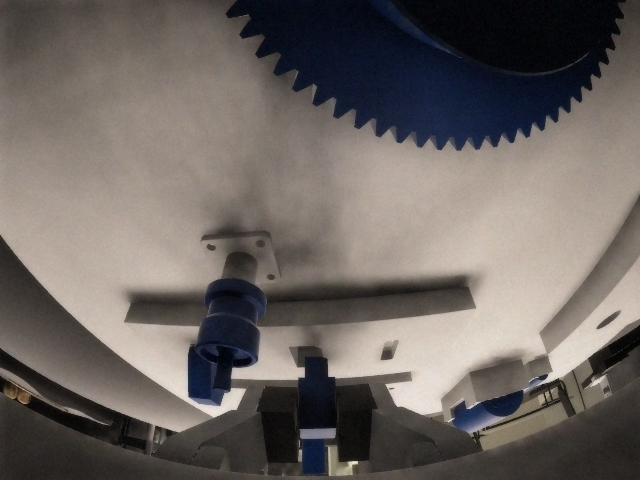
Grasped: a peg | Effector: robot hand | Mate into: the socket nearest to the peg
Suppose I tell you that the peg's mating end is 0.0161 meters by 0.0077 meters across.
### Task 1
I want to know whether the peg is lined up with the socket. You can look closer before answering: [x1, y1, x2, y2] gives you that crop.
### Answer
[240, 330, 390, 480]
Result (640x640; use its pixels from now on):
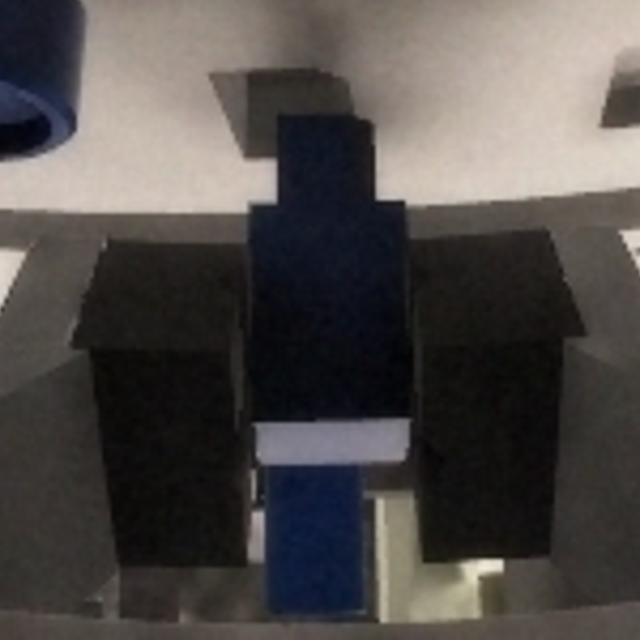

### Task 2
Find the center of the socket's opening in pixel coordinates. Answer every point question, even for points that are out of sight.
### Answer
(290, 118)

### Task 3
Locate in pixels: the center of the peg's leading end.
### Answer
(326, 152)

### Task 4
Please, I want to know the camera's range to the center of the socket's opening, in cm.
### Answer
10.6 cm

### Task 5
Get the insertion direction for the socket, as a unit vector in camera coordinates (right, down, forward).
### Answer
[-0.02, -0.70, 0.71]

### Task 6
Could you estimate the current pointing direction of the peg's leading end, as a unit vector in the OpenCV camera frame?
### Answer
[-0.02, -0.68, 0.73]

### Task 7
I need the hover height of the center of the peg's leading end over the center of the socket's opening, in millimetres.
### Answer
2.0

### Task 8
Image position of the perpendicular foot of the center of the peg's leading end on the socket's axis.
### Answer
(290, 140)

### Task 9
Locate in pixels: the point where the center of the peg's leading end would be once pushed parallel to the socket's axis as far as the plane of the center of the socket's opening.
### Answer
(325, 131)

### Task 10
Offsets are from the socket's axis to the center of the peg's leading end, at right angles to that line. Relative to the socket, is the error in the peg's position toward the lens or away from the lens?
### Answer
Away from the lens

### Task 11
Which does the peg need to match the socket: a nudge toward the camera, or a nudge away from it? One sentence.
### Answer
It needs a nudge toward the camera.

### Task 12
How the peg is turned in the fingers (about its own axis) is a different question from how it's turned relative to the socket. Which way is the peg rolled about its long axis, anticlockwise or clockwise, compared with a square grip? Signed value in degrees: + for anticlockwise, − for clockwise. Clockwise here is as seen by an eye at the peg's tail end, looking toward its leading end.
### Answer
-0.8

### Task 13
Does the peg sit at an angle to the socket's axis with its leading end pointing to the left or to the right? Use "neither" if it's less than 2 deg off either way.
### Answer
neither
